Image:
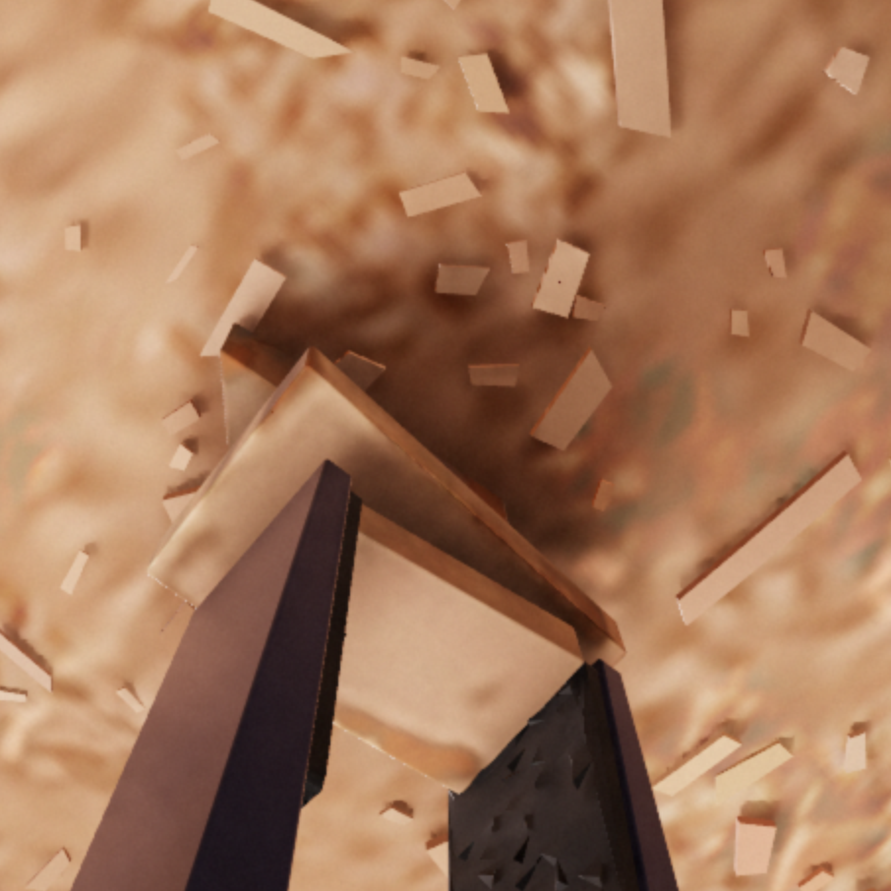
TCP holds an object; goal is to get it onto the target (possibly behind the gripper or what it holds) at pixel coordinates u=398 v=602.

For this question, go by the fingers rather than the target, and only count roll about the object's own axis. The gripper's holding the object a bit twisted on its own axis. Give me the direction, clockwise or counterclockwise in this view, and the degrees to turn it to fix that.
Clockwise, 3.8°
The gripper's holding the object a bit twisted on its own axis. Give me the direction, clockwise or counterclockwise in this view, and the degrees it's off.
Counterclockwise, 3.8°
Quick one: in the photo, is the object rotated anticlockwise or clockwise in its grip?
It's rotated anticlockwise in its grip.
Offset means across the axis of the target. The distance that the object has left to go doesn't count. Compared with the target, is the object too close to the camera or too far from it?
Too far
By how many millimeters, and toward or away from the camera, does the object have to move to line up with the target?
2.6 mm toward the camera.
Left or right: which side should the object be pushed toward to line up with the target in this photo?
left
